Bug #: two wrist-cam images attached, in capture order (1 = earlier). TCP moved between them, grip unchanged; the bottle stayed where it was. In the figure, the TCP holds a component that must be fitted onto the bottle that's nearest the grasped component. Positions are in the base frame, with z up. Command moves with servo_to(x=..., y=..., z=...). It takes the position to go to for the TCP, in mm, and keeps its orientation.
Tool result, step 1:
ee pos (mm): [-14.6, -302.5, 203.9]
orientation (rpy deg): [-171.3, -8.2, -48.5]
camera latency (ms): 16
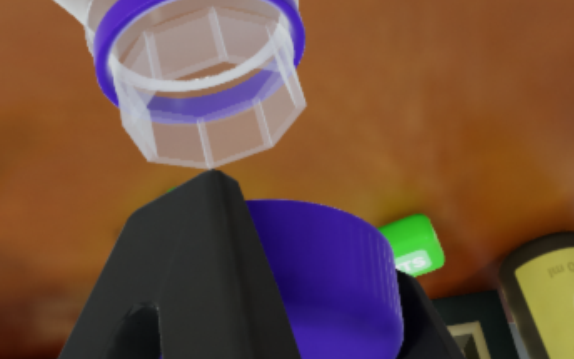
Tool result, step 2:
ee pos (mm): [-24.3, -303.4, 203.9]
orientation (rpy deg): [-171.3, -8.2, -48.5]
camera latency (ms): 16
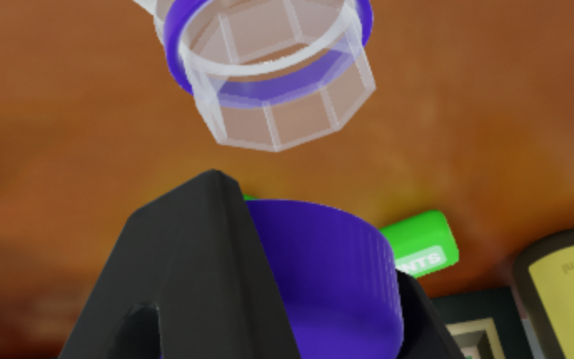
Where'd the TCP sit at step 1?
[-14.6, -302.5, 203.9]
